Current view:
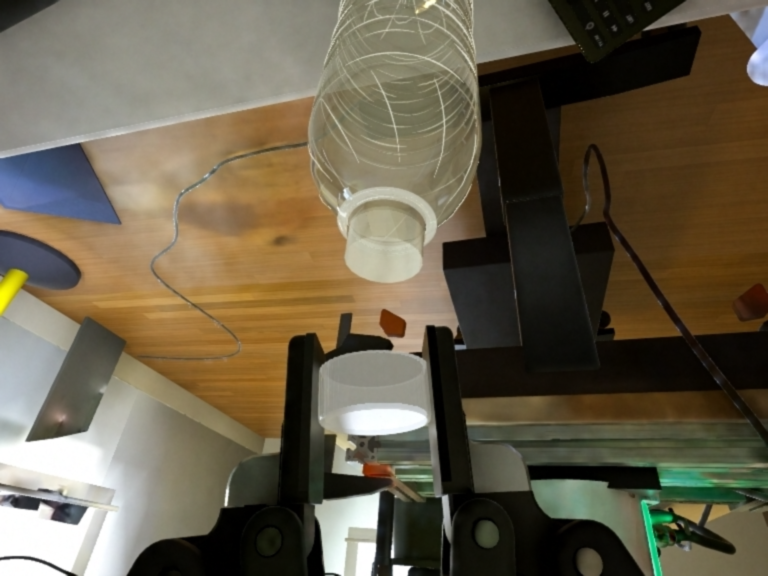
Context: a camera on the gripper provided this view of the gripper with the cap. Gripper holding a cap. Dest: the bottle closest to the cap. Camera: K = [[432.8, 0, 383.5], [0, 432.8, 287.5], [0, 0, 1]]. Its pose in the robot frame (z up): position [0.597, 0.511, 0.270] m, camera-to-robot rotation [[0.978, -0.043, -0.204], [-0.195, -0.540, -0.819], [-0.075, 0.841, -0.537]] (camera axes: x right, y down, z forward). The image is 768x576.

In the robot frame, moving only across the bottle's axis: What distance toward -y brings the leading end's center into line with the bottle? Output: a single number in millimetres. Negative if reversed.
-1.8
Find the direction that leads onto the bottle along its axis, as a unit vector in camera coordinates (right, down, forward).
[0.07, -0.84, 0.54]
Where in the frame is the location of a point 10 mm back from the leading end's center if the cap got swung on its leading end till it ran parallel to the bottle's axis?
x=370, y=408
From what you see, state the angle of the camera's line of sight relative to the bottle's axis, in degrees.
54
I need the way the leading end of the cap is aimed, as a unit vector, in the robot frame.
[-0.11, 0.05, -0.99]
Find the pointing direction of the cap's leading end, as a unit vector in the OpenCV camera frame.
[-0.05, -0.86, 0.52]
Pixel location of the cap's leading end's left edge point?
x=318, y=372
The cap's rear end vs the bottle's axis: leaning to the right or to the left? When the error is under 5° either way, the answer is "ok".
right
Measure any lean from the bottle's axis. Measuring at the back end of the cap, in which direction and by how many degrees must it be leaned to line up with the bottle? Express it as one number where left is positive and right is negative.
+7°
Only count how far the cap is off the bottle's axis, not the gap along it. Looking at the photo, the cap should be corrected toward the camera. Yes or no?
Yes
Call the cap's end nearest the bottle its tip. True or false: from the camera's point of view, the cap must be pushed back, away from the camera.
False
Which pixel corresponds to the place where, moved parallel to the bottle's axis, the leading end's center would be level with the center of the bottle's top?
x=384, y=264
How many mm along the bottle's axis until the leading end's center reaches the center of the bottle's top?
34.7 mm
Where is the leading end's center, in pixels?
x=374, y=371
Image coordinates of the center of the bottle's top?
x=383, y=261
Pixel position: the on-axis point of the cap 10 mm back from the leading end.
x=375, y=409
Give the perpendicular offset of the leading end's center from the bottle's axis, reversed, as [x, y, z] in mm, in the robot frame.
[0.1, 1.8, 0.0]
